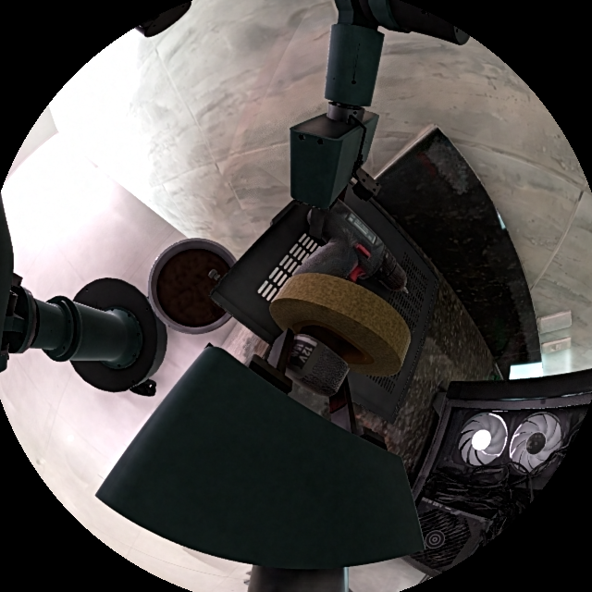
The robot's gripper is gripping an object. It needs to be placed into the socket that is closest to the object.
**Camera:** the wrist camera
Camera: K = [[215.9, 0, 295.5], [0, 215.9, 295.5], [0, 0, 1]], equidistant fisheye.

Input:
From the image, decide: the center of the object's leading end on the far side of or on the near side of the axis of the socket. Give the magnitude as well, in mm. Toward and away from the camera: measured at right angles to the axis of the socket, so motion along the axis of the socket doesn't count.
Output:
Can't tell exactly from this view: somewhere between 2 mm to the near side and 10 mm to the far side. I'd look again from closer, or from another side.

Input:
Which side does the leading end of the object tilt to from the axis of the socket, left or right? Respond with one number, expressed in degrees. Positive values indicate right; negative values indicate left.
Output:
3

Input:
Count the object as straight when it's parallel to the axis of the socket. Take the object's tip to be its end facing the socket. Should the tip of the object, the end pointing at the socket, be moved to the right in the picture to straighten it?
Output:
No

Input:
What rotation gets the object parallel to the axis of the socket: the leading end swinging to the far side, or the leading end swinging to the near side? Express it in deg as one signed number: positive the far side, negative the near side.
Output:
-2

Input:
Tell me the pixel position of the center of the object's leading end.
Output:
(319, 352)

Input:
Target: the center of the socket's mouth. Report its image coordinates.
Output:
(331, 344)

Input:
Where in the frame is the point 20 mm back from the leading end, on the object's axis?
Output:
(306, 372)

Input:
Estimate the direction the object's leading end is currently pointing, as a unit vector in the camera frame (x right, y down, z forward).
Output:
[0.53, -0.73, 0.43]

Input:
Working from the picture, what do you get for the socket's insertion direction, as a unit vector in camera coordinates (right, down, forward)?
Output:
[0.49, -0.77, 0.41]

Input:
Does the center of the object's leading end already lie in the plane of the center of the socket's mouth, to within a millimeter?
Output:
no

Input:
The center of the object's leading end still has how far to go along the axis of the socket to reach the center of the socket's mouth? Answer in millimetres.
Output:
9 mm

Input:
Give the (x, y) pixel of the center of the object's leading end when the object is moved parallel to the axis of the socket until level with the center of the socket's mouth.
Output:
(323, 343)
